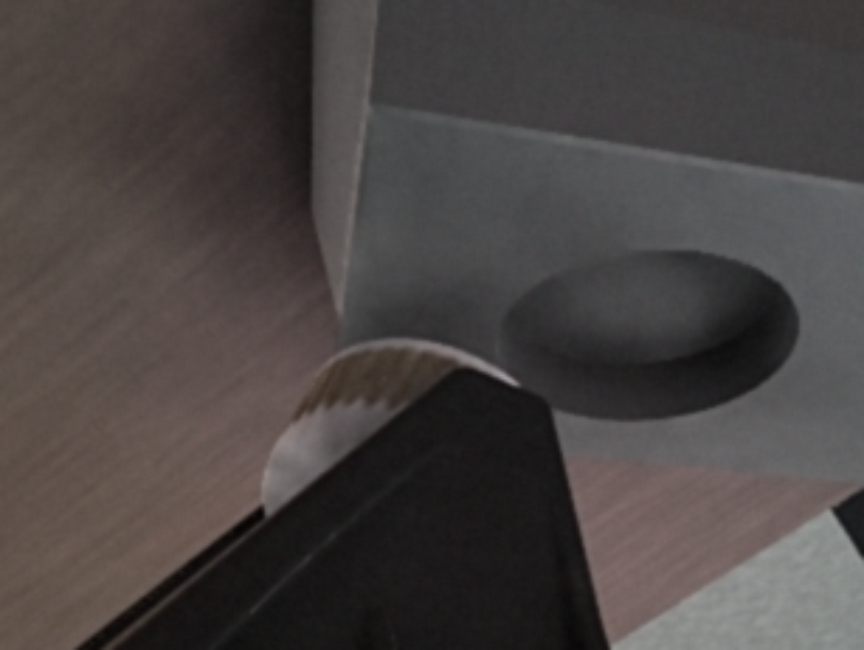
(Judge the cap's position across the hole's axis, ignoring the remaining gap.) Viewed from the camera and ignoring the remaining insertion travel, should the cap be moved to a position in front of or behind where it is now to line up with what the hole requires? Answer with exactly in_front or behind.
in_front
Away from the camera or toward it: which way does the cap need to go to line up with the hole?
toward
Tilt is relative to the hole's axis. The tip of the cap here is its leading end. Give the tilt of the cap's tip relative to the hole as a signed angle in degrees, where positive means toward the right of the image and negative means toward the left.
+14°
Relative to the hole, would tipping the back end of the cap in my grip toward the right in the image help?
Yes
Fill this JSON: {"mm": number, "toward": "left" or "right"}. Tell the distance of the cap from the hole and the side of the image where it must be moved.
{"mm": 25, "toward": "right"}
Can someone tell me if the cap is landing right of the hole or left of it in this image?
It's landing left of it.
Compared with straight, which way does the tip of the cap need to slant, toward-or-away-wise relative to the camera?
Toward the camera
